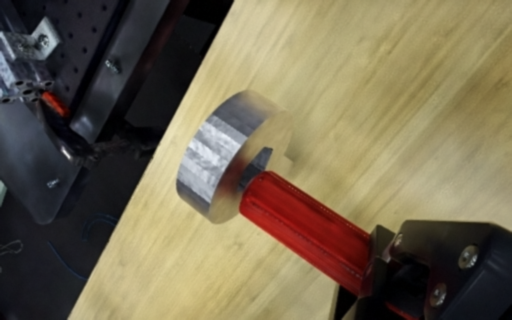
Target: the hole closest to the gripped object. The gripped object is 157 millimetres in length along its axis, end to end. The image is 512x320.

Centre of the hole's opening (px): (255, 169)
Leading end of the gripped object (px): (248, 186)
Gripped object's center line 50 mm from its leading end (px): (330, 242)
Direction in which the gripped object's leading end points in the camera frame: [-0.81, -0.52, 0.28]
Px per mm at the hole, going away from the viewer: 0.6
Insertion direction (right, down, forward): [-0.78, -0.54, 0.31]
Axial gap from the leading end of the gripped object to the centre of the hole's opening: 1 mm
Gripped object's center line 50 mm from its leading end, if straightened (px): (329, 244)
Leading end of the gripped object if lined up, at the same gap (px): (257, 171)
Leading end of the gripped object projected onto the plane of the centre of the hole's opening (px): (246, 185)
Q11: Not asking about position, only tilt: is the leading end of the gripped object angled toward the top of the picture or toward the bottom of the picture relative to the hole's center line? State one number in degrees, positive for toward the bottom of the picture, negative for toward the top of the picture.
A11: +2
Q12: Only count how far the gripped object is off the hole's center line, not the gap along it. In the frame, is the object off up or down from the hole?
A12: down
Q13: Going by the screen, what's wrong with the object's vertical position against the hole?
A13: It's low
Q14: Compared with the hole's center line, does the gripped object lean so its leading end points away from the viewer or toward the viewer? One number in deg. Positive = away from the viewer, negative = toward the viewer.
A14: -2
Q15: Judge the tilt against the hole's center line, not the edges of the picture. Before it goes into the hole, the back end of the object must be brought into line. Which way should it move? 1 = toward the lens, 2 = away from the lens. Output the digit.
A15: 1
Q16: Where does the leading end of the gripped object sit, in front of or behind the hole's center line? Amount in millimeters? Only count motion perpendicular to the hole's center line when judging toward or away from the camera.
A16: Behind, 3 mm
